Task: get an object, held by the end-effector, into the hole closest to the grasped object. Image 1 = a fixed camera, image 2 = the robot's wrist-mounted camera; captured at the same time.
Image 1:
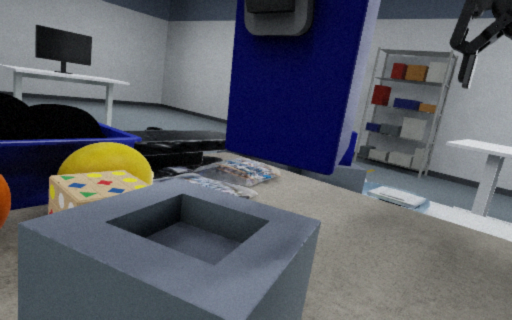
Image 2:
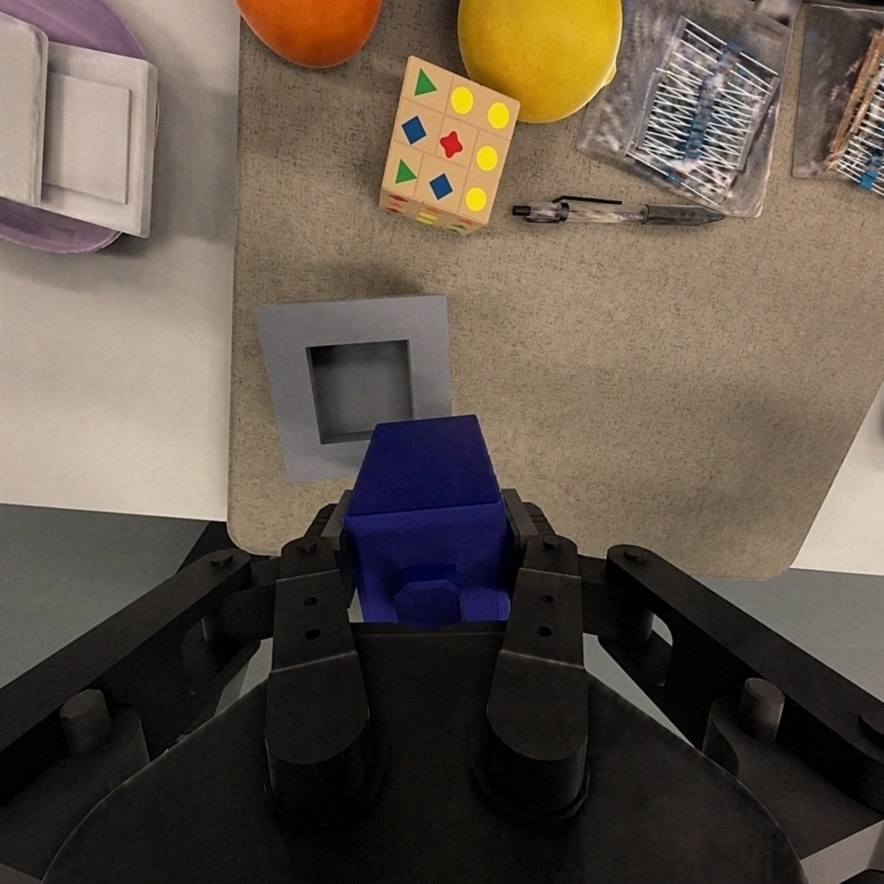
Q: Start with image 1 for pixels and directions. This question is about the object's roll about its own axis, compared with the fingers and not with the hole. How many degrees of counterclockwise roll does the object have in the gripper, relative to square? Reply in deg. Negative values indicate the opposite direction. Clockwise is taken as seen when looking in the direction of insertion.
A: 6
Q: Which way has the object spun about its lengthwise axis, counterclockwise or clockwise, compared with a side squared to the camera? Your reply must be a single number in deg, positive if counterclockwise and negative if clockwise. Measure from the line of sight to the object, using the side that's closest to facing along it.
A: -15
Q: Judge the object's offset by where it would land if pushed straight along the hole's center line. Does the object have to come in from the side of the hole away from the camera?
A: Yes
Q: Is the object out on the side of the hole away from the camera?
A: Yes
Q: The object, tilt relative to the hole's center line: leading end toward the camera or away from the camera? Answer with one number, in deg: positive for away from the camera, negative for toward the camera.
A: 8
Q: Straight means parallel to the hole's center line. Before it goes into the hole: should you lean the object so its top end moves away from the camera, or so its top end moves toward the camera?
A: away
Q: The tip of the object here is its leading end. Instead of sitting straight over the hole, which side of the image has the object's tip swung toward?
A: Right
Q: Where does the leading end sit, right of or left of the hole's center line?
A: Right
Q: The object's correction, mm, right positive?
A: -36.3 mm
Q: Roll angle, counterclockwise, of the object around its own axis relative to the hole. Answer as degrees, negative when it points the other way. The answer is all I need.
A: 2
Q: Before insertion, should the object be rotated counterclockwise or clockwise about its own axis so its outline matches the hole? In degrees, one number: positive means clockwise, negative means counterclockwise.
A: 2
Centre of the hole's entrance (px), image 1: x=195, y=221
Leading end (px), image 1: x=291, y=148
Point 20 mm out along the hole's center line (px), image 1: x=200, y=176
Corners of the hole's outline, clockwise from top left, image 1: x=103, y=222, x=182, y=193, x=270, y=221, x=214, y=266
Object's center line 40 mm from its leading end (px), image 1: x=306, y=54
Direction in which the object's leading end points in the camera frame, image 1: [-0.11, 0.93, 0.34]
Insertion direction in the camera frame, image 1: [-0.15, 0.97, 0.21]
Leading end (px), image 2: x=431, y=464
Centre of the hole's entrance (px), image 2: x=363, y=393
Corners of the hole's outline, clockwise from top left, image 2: x=304, y=346, x=409, y=338, x=416, y=435, x=320, y=445
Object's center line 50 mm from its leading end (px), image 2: x=431, y=524
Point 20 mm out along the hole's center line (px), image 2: x=363, y=403
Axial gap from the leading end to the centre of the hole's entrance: 34.7 mm
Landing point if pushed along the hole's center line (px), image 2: x=421, y=439
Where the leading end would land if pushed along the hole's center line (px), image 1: x=278, y=221
